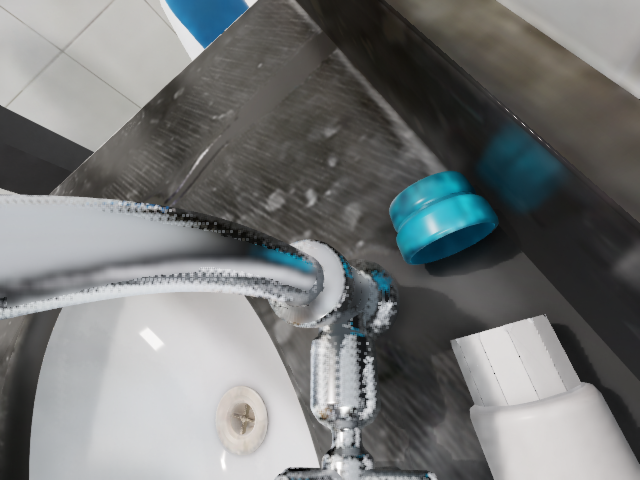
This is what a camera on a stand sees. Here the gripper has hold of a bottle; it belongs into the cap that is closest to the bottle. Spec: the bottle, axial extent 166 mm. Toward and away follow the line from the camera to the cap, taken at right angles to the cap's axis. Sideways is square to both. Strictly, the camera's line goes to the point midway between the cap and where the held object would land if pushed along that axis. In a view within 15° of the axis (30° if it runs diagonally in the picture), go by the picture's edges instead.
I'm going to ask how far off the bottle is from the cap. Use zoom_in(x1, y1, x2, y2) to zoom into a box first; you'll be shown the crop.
zoom_in(320, 160, 640, 480)
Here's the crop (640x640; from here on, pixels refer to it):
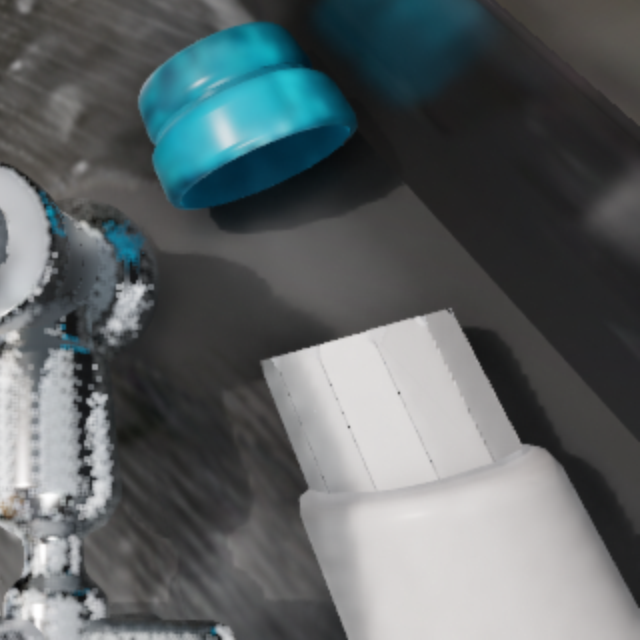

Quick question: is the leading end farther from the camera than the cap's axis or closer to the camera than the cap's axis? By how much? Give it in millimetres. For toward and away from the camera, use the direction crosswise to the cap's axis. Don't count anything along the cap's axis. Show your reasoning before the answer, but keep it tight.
Leading end at (350,335), cap at (262,169)
Gap along the axis ≈ 34.7 mm
Pushed straight in, it lands at (263,169)
Its miss has a component of 0.4 px farther from the camera
Scale that way ≈ 1.15 px/mm
Offset = 0.4 / 1.15 = 0.3 mm
=> farther, 0.3 mm

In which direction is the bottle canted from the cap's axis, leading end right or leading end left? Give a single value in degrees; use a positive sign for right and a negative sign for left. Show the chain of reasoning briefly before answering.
Leading end at (350,335)
30 mm back along its center line: (432,514)
If it were straight, that would be at (443,511)
The difference has a component of 11.2 px left
At about 6.57 px/mm, that's 11.2 / 6.57 = 1.7 mm
Its rear end leans asin(1.7 / 30) = 3° that way, so its leading end points right
=> +3
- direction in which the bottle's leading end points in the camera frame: [-0.25, -0.89, 0.38]
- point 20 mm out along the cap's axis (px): (310,261)
